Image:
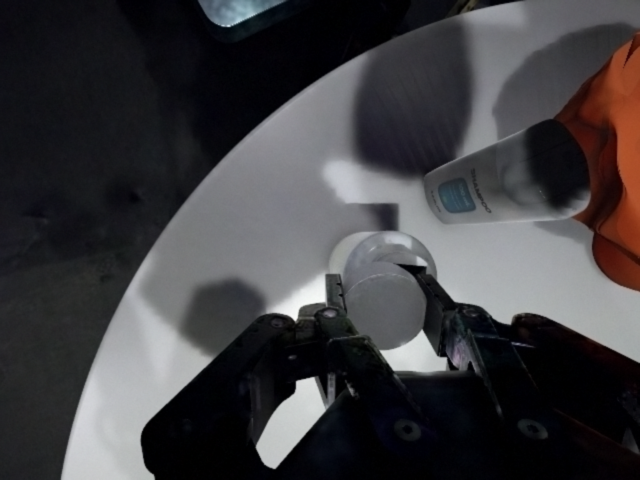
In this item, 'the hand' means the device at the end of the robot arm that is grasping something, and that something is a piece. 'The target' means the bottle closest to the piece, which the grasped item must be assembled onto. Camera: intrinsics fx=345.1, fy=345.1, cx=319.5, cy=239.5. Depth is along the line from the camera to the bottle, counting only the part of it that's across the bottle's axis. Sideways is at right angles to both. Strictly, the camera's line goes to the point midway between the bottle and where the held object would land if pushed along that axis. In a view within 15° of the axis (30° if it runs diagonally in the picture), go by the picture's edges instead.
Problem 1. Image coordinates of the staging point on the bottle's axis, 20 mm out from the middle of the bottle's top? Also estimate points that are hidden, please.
(420, 291)

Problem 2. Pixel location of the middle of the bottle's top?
(405, 284)

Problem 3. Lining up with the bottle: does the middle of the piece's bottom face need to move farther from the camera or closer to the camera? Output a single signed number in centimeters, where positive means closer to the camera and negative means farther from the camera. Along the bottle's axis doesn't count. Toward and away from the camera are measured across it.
-1.26

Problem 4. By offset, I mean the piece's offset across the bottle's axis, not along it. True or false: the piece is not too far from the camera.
True

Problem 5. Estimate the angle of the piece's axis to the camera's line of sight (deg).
31

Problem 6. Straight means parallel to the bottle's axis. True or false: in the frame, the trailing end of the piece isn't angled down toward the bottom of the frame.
False

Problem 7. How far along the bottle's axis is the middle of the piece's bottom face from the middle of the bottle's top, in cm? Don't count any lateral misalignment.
0.67 cm

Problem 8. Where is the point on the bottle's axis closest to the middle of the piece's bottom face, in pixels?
(409, 286)

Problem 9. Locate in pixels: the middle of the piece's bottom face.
(377, 295)

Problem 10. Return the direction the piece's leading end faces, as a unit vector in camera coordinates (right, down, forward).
[-0.02, -0.35, 0.94]

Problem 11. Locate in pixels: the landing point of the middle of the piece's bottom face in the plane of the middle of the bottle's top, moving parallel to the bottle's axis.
(374, 293)
